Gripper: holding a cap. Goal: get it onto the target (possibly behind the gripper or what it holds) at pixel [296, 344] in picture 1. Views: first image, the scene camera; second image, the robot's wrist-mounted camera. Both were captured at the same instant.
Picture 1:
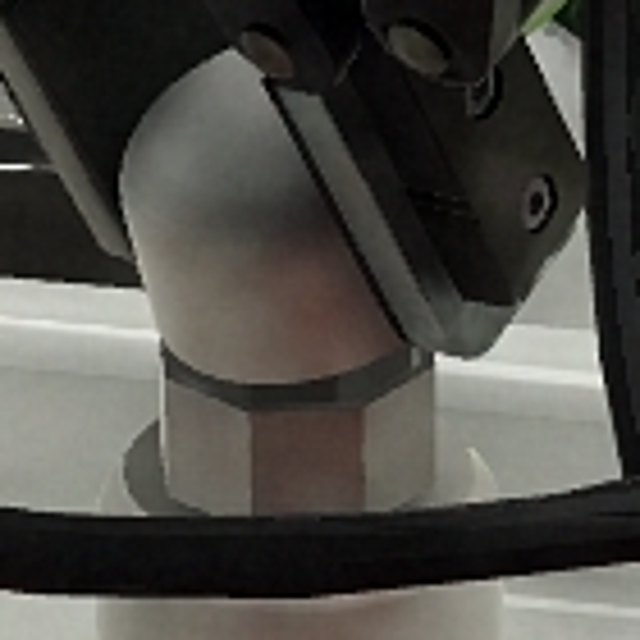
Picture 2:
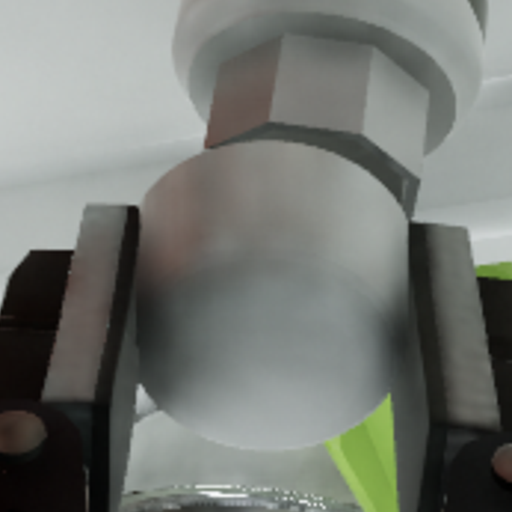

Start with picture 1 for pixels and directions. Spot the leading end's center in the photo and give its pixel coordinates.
[321, 261]
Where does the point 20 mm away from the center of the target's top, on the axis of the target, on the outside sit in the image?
[293, 148]
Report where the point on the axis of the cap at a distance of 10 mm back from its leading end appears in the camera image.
[289, 178]
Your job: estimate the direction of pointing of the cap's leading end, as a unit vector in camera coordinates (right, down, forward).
[0.30, 0.76, 0.58]
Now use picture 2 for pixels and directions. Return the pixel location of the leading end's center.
[269, 258]
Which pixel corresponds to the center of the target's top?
[308, 189]
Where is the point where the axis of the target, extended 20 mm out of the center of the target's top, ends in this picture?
[286, 345]
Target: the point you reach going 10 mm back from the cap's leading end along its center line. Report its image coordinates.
[267, 319]
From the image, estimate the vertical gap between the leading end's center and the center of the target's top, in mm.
9.6
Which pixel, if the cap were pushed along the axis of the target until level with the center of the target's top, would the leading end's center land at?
[281, 186]
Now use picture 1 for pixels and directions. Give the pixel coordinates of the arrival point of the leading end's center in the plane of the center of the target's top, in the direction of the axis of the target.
[322, 355]
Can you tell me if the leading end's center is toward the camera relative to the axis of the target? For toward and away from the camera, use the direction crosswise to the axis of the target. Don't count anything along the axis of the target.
Yes
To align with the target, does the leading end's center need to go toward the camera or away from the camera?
Away
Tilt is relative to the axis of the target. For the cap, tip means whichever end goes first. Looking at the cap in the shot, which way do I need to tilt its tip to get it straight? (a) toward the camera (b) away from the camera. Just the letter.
a
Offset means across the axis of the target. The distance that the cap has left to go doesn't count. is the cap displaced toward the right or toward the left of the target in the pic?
toward the right
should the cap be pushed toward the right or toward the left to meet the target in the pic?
toward the left
